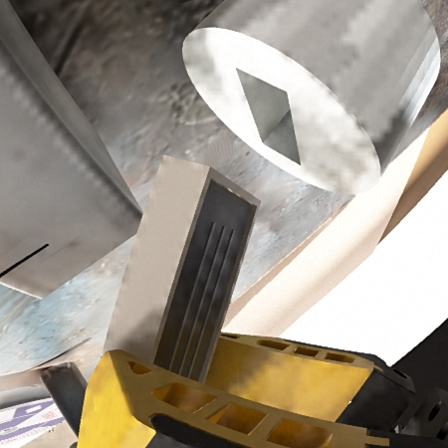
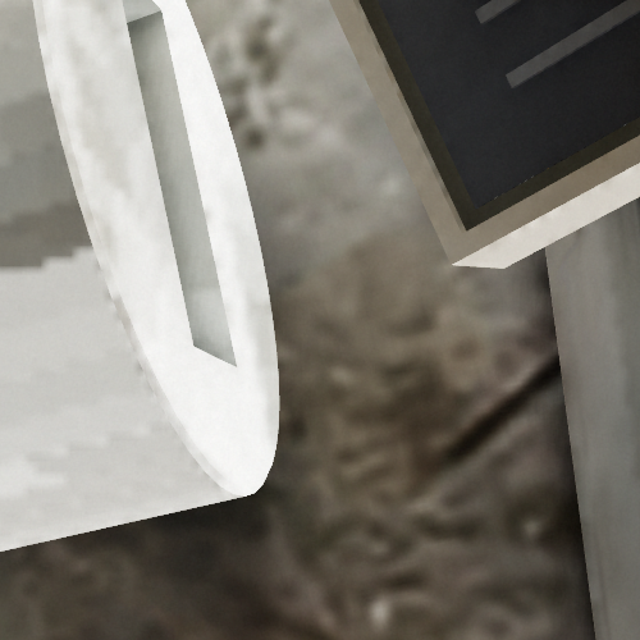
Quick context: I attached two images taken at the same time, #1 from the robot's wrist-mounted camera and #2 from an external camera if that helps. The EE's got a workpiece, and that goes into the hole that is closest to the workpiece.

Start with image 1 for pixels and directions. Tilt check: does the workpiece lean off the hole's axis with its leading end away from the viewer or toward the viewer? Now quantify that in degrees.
1° toward
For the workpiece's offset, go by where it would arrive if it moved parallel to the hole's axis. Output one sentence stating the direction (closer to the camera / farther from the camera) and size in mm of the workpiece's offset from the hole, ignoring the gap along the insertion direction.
The workpiece is 2 mm farther from the camera.
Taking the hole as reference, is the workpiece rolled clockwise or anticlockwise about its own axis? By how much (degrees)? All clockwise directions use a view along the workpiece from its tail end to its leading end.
3° anticlockwise
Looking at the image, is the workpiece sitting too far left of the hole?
Yes
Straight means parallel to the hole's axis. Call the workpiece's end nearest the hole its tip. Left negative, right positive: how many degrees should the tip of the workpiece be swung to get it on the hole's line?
20°
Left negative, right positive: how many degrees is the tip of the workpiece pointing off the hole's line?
-20°
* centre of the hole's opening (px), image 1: [272, 122]
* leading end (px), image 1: [218, 181]
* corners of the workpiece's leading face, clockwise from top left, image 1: [163, 154], [210, 166], [261, 201], [224, 191]
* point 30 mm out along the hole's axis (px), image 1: [210, 201]
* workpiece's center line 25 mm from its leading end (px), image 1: [192, 263]
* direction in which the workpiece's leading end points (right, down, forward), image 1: [0.29, -0.92, 0.26]
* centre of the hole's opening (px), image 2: [176, 166]
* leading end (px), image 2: [398, 94]
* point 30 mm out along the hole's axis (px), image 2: [458, 76]
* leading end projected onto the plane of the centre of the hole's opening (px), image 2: [181, 164]
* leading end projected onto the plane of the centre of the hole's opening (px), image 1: [266, 121]
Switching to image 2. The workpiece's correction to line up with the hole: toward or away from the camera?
Toward
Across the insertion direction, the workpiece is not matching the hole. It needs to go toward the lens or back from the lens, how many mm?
Toward the lens, 3 mm.
